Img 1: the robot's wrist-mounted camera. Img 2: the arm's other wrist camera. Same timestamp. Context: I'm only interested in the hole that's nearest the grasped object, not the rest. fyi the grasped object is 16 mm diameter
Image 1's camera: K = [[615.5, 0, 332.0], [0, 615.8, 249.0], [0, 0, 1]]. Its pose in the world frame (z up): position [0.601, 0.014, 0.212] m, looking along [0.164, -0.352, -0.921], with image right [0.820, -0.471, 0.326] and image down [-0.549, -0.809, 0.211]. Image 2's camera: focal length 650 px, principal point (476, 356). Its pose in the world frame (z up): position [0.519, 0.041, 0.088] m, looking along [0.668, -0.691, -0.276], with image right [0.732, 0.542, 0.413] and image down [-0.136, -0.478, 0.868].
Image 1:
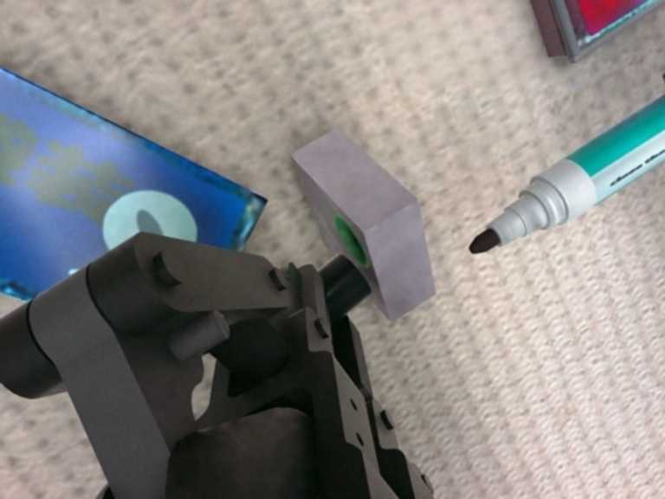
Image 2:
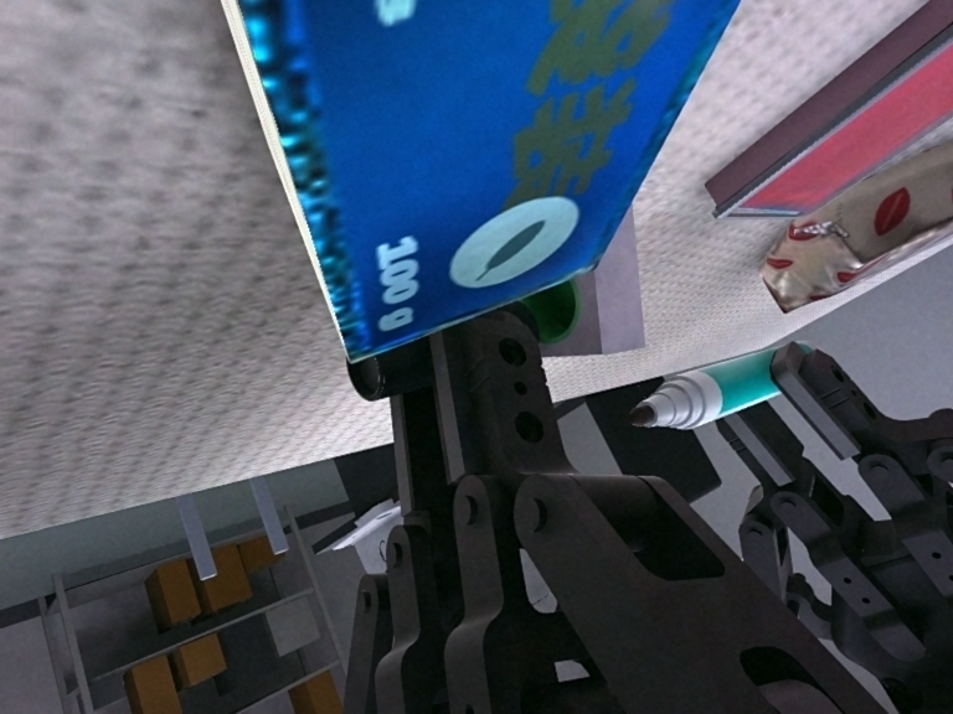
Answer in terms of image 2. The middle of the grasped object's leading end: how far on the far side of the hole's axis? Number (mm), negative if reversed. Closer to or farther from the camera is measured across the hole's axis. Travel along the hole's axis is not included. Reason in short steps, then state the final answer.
Image 2: leading end at (516, 331), hole at (546, 303)
Image 1: leading end at (355, 273), hole at (350, 240)
Let g be the gap along the axis, d the offset away from image 2's camera, and s the offset downward in image 2
s ≈ 5.9 mm
In image 2 it looks 7.8 mm out along the axis: 0.63 g + 0.78 d - 0.02 s = 7.8
In image 1 it looks 3.9 mm out along the axis: 0.98 g + 0.16 d - 0.14 s = 3.9
Solving: g = 3.6 mm, d = 7.2 mm
So: 7.2

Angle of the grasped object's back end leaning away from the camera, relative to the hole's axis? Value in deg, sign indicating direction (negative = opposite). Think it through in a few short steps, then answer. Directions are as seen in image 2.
Leading end at (516, 331)
30 mm back along its center line: (418, 355)
If it were straight, that would be at (423, 343)
The difference has a component of 7.5 px away from the camera
At about 2.98 px/mm, that's 7.5 / 2.98 = 2.5 mm
Its back end leans asin(2.5 / 30) = 5° that way, so its leading end points toward the camera
So: 5

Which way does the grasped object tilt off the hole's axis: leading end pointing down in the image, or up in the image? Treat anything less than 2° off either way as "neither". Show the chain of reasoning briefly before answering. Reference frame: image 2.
Leading end at (516, 331)
30 mm back along its center line: (418, 355)
If it were straight, that would be at (423, 343)
The difference has a component of 11.7 px down in the image
At about 4.64 px/mm, that's 11.7 / 4.64 = 2.5 mm
Its back end leans asin(2.5 / 30) = 5° that way, so its leading end points up in the image
So: Up
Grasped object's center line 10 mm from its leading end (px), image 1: (330, 293)
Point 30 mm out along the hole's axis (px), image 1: (265, 292)
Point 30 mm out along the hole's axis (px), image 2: (456, 311)
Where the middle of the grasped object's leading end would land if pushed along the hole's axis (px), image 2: (526, 329)
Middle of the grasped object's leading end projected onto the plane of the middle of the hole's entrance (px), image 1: (365, 267)
